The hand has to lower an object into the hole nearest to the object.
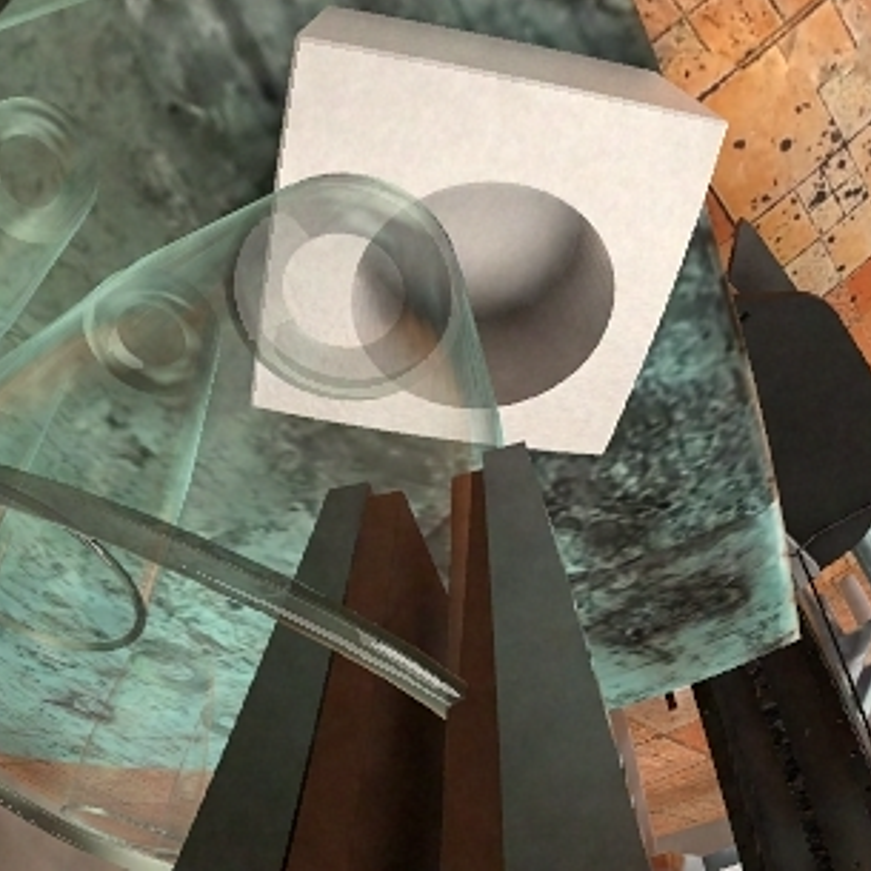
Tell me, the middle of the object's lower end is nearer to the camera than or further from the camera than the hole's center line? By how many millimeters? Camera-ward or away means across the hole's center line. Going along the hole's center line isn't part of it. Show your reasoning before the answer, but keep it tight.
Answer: Leading end at [347, 281], hole at [484, 306]
Gap along the axis ≈ 10.7 mm
Pushed straight in, it lands at [352, 257]
Its miss has a component of 49.3 px nearer to the camera
Scale that way ≈ 3.99 px/mm
Offset = 49.3 / 3.99 = 12.4 mm
=> Nearer, 12.4 mm
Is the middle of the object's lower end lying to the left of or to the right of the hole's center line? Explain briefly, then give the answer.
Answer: Leading end at [347, 281], hole at [484, 306]
Gap along the axis ≈ 10.7 mm
Pushed straight in, it lands at [352, 257]
Its miss has a component of 132.9 px to the left
Scale that way ≈ 4.6 px/mm
Offset = 132.9 / 4.6 = 28.9 mm
=> Left
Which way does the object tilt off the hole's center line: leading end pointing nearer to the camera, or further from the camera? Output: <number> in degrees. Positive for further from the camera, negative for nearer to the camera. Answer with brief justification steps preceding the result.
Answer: Leading end at [347, 281]
50 mm back along its center line: [284, 413]
If it were straight, that would be at [316, 451]
The difference has a component of 34.1 px nearer to the camera
At about 5.34 px/mm, that's 34.1 / 5.34 = 6.4 mm
Its back end leans asin(6.4 / 50) = 7° that way, so its leading end points further from the camera
=> 7
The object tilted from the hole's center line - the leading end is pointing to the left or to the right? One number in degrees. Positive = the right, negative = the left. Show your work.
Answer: Leading end at [347, 281]
50 mm back along its center line: [284, 413]
If it were straight, that would be at [316, 451]
The difference has a component of 27.7 px to the left
At about 7.15 px/mm, that's 27.7 / 7.15 = 3.9 mm
Its back end leans asin(3.9 / 50) = 4° that way, so its leading end points to the right
=> 4
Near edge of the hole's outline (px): [489, 181]
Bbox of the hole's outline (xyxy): [351, 182, 615, 408]
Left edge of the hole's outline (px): [350, 306]
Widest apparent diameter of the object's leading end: 224 px
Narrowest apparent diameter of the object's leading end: 203 px
